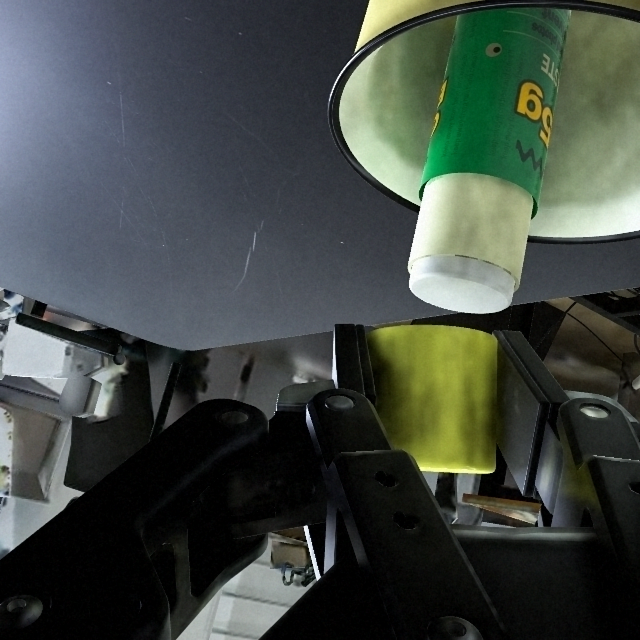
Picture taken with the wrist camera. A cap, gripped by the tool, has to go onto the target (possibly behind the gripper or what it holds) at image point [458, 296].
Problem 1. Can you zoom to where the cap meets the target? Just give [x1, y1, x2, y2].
[220, 190, 580, 550]
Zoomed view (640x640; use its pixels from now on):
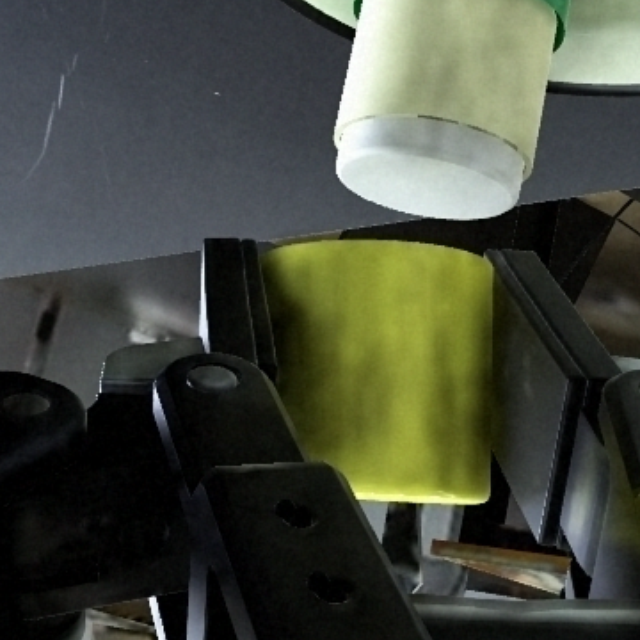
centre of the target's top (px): [424, 189]
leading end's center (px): [374, 264]
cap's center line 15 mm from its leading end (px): [371, 379]
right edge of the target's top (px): [517, 207]
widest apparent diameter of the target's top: 185 px
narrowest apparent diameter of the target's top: 62 px
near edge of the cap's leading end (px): [379, 239]
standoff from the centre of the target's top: 13.0 mm
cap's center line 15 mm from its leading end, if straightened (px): [351, 375]
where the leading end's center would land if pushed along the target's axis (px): [393, 173]
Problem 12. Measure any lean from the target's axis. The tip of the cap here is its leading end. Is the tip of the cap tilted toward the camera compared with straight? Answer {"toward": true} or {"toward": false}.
{"toward": true}
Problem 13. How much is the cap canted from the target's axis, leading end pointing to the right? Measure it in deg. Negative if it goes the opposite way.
-10
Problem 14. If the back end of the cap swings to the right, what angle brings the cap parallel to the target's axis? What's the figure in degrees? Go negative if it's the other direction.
-10
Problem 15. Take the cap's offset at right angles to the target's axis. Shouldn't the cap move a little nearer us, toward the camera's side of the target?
No
